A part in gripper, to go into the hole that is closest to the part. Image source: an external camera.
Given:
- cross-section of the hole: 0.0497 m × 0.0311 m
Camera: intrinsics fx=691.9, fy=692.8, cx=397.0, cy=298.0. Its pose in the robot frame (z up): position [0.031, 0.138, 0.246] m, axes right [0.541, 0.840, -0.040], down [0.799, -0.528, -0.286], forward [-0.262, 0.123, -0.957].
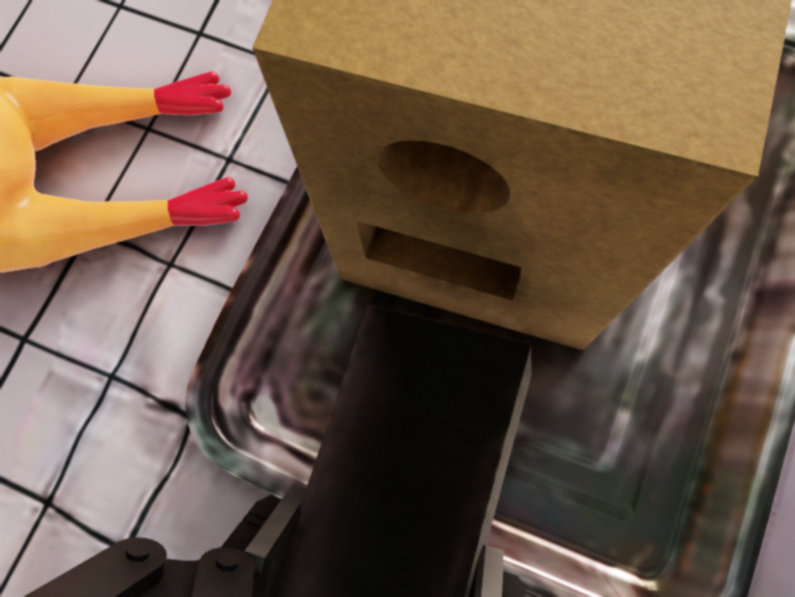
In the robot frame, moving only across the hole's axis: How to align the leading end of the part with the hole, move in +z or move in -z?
+z
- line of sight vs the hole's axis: 71.0°
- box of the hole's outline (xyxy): [355, 220, 525, 300]
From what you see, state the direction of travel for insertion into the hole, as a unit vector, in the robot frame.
[-0.64, 0.77, 0.00]
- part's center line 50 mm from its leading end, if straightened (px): (402, 505)
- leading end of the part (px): (452, 339)
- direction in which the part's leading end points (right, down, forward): [0.30, -0.89, 0.34]
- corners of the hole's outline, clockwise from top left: (355, 220), (525, 268), (512, 300), (365, 257)
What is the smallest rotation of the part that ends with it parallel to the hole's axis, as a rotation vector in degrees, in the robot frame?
[4, 3, -1]
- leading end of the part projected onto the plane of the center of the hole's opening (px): (471, 278)
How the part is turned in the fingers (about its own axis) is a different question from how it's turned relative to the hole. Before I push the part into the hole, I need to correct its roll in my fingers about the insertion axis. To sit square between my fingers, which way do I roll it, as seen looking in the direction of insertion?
Clockwise
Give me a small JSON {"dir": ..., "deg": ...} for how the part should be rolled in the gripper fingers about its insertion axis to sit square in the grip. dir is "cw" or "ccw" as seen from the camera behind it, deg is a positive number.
{"dir": "cw", "deg": 8.9}
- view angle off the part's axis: 71.9°
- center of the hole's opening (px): (438, 262)
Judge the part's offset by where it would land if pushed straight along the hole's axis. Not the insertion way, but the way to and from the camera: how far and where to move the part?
5.3 mm closer to the camera
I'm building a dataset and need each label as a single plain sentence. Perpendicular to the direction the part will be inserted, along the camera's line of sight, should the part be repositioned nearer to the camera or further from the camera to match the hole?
It should be repositioned nearer to the camera.
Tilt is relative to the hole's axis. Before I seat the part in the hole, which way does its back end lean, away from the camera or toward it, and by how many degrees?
Toward the camera, by 4.8 degrees.
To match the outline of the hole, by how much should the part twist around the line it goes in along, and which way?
Clockwise, 8.8°.
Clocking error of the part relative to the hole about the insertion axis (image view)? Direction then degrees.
CCW 8.8 deg
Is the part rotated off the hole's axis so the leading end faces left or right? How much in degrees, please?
left, 0.3°
